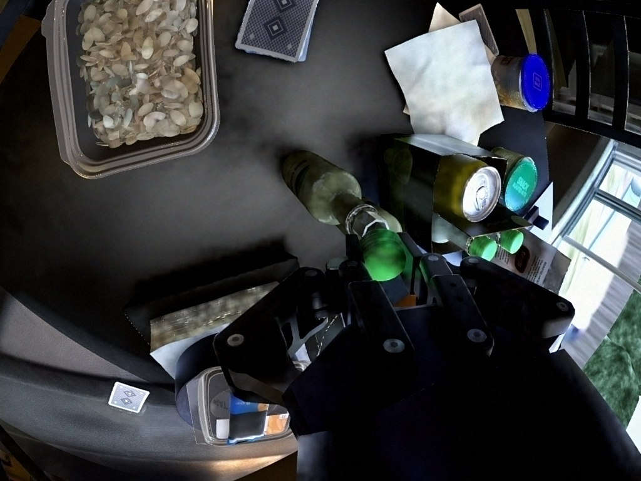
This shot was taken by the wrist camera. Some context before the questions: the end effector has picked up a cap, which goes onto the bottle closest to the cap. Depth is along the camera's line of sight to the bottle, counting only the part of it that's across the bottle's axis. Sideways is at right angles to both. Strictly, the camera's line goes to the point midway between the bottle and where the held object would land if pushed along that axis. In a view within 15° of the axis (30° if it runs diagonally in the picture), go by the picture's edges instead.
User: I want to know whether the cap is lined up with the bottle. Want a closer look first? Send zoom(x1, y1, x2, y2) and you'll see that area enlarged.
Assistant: zoom(280, 170, 410, 300)
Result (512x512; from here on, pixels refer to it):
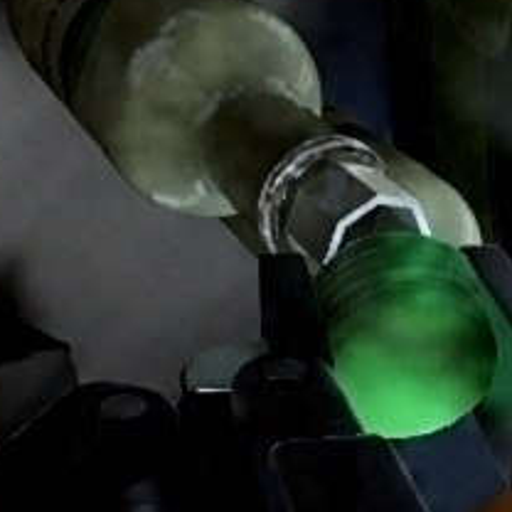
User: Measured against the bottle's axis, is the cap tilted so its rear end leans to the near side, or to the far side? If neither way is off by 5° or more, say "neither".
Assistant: near side
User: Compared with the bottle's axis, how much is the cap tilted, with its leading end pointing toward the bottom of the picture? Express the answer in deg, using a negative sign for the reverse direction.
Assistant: -21
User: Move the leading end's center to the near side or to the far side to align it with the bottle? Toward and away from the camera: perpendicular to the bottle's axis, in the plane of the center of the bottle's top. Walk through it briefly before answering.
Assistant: Leading end at (389, 296), bottle at (378, 251)
Gap along the axis ≈ 18.5 mm
Pushed straight on, it lands at (329, 240)
Its miss has a component of 44.0 px to the near side
Scale that way ≈ 4.69 px/mm
Offset = 44.0 / 4.69 = 9.4 mm
Final answer: far side
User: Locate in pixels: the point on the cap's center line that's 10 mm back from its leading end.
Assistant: (400, 342)
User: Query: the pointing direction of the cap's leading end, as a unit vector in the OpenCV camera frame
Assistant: [-0.01, -0.63, 0.77]
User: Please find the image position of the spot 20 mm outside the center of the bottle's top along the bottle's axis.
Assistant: (445, 310)
